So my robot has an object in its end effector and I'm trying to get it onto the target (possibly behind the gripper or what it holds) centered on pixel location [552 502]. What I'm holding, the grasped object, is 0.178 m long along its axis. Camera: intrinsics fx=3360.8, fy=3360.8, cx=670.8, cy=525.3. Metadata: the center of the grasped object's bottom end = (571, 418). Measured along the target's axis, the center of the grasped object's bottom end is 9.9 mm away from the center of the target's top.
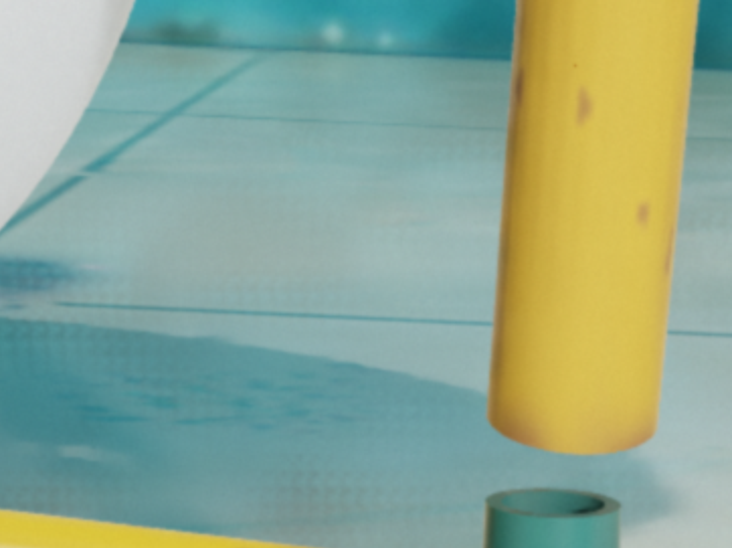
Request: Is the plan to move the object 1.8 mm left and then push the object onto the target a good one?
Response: No. Swing the object's top 2 deg left and 13 deg away from the camera, pivoting on its bottom. Then make that move, and push it straight on.
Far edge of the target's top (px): (553, 488)
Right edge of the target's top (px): (621, 505)
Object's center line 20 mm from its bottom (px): (585, 254)
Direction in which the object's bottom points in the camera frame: [-0.09, 0.90, 0.43]
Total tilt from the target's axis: 13 deg
